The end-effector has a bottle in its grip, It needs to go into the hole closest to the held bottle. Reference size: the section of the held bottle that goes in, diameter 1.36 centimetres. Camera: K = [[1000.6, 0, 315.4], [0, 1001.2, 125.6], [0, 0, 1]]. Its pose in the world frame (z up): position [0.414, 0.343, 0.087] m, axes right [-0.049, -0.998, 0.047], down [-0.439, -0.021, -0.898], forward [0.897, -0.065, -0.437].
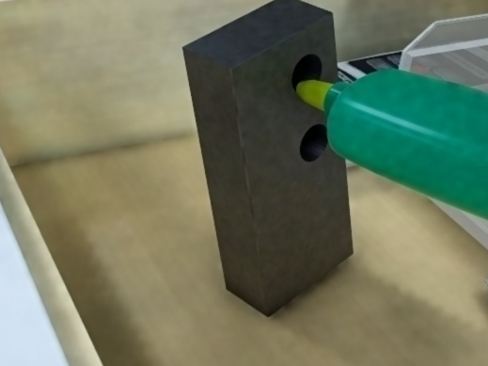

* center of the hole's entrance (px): (307, 74)
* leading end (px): (300, 87)
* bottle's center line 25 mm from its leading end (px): (353, 106)
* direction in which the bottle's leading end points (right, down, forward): [-0.73, -0.27, 0.63]
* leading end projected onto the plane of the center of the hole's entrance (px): (296, 86)
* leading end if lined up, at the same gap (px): (311, 75)
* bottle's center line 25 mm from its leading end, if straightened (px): (352, 111)

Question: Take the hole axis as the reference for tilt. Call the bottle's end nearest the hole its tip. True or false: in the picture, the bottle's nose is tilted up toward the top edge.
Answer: False

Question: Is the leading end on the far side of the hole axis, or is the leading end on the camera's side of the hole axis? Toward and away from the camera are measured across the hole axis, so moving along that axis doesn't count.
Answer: camera's side

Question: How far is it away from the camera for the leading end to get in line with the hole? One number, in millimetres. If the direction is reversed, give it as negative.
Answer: +2

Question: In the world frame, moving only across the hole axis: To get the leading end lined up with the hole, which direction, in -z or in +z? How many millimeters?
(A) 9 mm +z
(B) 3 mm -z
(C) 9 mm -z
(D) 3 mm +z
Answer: D

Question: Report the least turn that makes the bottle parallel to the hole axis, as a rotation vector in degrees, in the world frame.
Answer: [3, -3, -1]

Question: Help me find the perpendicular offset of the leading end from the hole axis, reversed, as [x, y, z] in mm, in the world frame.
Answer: [3.3, -3.6, 3.3]
